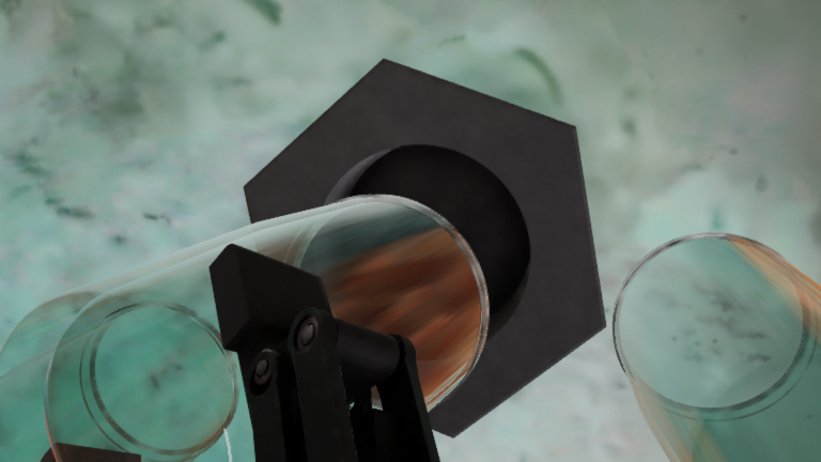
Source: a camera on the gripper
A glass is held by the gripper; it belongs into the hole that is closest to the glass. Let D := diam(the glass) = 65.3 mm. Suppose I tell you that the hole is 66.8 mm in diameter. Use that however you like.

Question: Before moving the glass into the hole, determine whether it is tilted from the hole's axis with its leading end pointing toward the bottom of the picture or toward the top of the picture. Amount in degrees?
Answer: 1 degree down
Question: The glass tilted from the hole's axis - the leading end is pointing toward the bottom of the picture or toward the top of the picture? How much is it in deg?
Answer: 1 degree down
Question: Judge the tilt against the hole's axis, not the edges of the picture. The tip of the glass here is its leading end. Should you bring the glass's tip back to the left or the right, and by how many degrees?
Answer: The left, 13°
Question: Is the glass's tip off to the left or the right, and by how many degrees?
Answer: The right, 13°
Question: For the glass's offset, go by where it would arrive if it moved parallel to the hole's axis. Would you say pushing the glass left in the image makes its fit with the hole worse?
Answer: Yes
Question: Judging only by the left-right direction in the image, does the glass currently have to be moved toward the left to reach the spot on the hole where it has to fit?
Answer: No
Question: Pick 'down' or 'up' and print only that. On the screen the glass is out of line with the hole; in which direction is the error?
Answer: down
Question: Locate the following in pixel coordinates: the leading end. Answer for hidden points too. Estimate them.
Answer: [385, 302]
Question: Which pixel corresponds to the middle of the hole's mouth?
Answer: [419, 255]
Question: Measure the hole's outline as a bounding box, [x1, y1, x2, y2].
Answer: [313, 144, 530, 360]
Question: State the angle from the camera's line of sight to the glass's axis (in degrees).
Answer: 28
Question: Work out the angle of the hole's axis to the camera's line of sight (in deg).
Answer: 14
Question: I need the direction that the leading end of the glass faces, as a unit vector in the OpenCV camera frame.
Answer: [0.39, -0.13, 0.91]
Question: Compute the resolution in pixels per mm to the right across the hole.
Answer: 3.2
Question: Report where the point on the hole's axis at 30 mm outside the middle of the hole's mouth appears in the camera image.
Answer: [400, 276]
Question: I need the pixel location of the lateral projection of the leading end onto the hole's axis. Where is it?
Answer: [413, 261]
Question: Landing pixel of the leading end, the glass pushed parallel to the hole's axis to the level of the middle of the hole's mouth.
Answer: [392, 294]
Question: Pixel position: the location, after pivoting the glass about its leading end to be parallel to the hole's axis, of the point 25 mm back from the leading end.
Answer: [366, 326]
